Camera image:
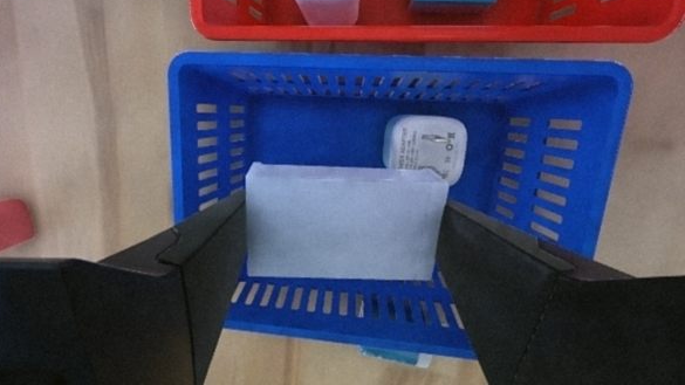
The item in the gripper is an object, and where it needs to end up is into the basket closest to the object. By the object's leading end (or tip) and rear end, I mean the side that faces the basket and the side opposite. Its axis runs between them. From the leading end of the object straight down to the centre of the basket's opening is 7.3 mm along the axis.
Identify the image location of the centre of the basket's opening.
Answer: (370, 214)
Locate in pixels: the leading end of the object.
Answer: (339, 211)
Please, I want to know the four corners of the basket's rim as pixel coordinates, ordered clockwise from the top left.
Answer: (176, 62), (622, 74), (558, 361), (186, 316)
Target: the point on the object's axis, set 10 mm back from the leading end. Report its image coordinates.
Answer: (342, 224)
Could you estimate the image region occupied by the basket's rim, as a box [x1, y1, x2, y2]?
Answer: [176, 62, 622, 361]
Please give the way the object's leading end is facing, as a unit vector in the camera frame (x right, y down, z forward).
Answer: [-0.02, -0.32, 0.95]
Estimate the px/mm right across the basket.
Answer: 2.8
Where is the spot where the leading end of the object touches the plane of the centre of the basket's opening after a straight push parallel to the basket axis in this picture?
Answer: (339, 205)
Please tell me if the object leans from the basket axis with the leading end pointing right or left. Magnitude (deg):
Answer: left, 8°
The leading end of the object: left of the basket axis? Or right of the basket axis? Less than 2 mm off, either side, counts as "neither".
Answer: left
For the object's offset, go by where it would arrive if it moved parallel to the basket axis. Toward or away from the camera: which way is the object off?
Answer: Toward the camera
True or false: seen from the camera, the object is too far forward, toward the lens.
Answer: True
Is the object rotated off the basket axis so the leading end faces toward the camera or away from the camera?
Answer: toward
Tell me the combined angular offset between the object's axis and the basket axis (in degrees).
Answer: 11°
